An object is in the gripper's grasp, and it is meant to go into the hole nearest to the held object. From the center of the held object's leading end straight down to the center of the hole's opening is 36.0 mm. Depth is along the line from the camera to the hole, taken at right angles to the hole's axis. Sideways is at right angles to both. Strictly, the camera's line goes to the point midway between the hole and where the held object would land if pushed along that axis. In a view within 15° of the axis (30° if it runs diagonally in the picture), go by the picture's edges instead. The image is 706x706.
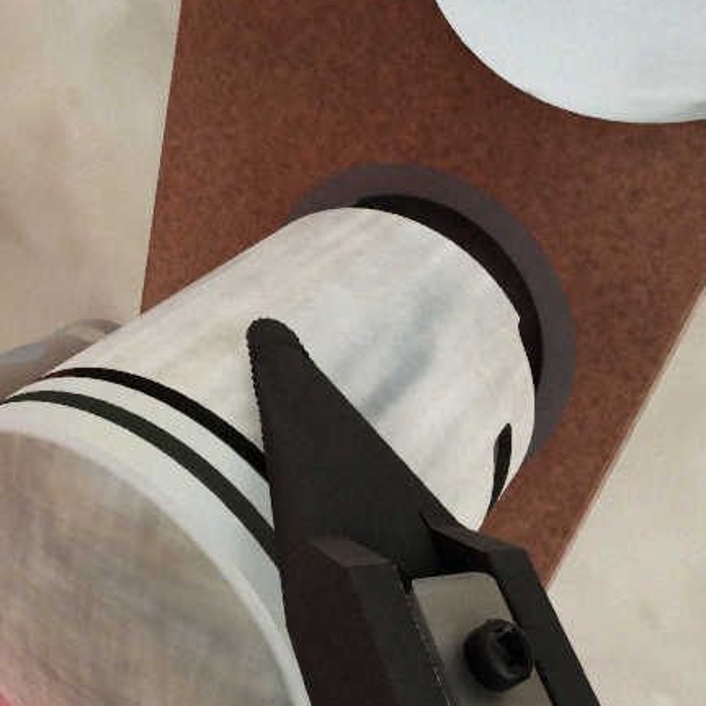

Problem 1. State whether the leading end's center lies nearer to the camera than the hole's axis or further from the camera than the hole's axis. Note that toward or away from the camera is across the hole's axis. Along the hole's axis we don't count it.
nearer
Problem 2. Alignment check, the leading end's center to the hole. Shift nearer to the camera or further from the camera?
further
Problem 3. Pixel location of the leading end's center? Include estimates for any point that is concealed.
x=374, y=370
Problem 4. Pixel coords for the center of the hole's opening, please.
x=404, y=335
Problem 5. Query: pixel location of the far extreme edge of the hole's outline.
x=318, y=399
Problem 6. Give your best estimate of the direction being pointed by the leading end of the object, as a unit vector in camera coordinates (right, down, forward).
[0.52, -0.44, 0.73]
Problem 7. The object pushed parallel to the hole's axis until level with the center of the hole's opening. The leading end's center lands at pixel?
x=463, y=302
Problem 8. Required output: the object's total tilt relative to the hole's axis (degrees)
4°
